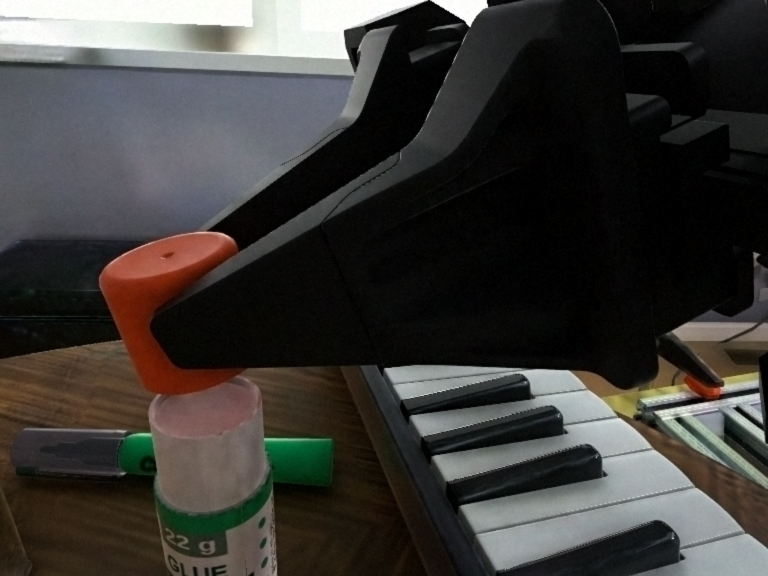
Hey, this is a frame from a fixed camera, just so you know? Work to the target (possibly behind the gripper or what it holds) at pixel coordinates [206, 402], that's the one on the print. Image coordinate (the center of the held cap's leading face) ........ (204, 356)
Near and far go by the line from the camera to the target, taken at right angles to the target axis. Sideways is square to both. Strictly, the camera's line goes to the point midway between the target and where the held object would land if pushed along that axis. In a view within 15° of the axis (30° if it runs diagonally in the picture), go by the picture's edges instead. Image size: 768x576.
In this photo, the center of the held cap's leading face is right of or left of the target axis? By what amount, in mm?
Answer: right, 0.6 mm

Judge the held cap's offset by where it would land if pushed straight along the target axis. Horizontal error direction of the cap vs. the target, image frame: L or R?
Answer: R

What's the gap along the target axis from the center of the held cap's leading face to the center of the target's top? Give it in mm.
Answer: 10.3 mm

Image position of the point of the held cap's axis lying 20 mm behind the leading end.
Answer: (173, 270)

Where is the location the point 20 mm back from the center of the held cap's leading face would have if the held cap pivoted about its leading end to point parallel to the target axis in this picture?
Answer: (195, 267)

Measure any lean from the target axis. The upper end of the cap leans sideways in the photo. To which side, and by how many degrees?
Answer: Left, 11.7°

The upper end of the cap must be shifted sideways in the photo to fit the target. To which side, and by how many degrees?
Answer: Right, 11.7°

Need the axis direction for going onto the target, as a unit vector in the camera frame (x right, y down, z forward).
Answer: [-0.05, 0.91, 0.41]

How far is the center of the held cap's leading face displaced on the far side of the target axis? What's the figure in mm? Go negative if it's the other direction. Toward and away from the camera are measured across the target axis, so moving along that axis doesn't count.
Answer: 1.9

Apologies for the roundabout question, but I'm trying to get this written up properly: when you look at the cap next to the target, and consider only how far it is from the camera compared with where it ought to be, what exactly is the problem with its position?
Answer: It's too far from the camera

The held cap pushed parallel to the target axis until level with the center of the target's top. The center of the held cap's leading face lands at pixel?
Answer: (209, 397)

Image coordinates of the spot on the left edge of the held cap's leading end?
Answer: (140, 377)
